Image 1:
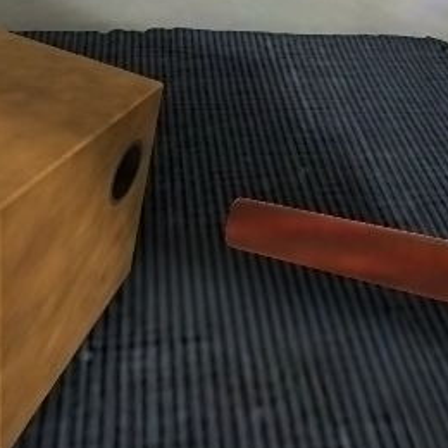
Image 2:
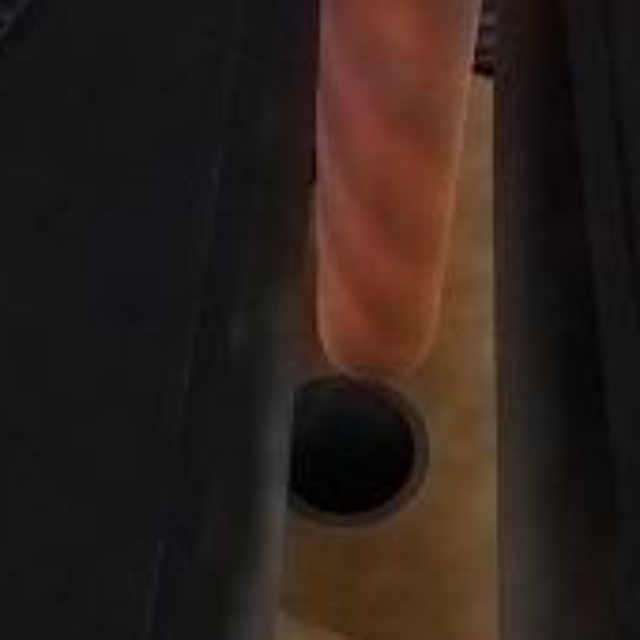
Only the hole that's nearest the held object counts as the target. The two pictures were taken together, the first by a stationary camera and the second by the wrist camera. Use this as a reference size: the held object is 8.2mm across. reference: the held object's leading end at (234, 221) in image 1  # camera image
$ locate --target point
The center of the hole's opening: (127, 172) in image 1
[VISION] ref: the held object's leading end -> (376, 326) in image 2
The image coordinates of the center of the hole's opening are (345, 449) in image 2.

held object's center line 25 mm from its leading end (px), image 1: (394, 258)
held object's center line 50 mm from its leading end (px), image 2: (389, 125)
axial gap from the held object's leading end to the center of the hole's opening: 21.2 mm
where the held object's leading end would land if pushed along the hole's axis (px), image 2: (373, 460)
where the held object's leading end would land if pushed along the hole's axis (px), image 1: (121, 178)
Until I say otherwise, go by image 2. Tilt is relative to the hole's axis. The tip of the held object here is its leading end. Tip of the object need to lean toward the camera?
Yes
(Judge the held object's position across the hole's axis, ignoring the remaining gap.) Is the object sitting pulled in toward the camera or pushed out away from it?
Pulled in toward the camera, 0.8 mm.
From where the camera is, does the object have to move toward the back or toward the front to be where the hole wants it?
back
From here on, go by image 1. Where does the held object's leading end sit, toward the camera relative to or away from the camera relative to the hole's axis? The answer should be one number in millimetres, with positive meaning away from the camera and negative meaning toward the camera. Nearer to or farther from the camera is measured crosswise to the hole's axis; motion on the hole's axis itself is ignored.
-1.8
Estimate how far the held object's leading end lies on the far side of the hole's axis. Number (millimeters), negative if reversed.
-1.8
